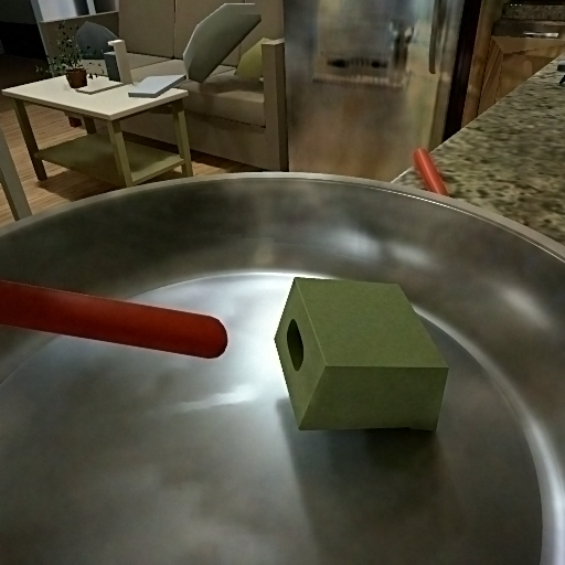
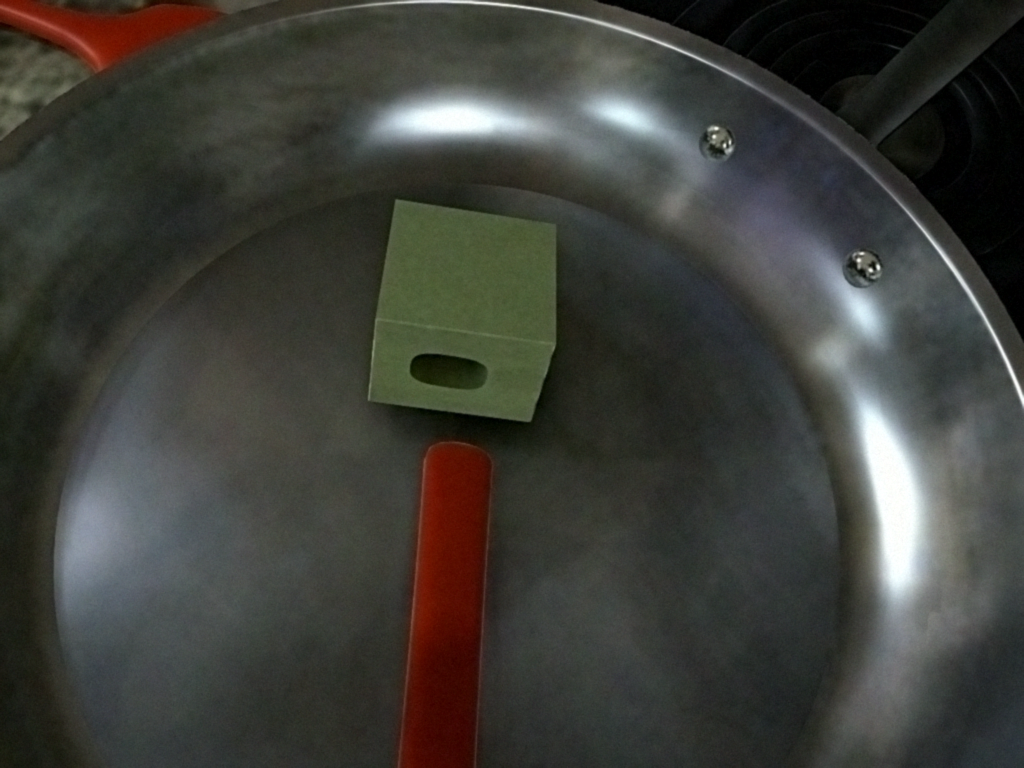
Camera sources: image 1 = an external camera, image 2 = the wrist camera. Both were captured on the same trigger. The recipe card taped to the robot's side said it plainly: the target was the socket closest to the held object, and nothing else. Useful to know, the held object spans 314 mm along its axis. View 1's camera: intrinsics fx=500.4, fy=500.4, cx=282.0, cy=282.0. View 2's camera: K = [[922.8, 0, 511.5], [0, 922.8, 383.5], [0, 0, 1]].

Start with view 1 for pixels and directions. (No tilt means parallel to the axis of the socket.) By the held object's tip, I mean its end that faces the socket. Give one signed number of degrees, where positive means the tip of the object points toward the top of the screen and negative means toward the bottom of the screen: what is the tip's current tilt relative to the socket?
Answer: -7

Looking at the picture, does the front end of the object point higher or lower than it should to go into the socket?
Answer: lower

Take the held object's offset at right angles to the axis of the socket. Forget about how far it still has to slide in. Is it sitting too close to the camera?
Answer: Yes

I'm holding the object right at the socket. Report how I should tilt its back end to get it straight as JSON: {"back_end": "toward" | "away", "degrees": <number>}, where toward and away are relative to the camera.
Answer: {"back_end": "away", "degrees": 7}

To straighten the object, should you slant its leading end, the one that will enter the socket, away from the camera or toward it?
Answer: toward
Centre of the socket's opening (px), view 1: (294, 344)
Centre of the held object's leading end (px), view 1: (225, 339)
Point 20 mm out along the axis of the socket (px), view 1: (243, 343)
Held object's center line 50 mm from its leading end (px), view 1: (73, 314)
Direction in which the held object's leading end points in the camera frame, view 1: [0.89, 0.20, 0.40]
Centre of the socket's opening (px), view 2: (448, 371)
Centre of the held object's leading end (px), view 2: (459, 448)
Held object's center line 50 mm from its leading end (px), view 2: (446, 622)
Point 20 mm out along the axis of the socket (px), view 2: (443, 432)
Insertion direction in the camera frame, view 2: [0.03, -0.77, 0.63]
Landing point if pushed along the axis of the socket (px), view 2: (466, 360)
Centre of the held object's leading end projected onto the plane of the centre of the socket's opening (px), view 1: (301, 341)

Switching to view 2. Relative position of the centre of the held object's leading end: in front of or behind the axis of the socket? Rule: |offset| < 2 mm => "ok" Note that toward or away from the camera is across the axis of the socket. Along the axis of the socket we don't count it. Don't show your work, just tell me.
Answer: In front

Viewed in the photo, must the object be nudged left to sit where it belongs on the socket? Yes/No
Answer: Yes

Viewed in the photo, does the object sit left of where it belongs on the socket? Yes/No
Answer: No
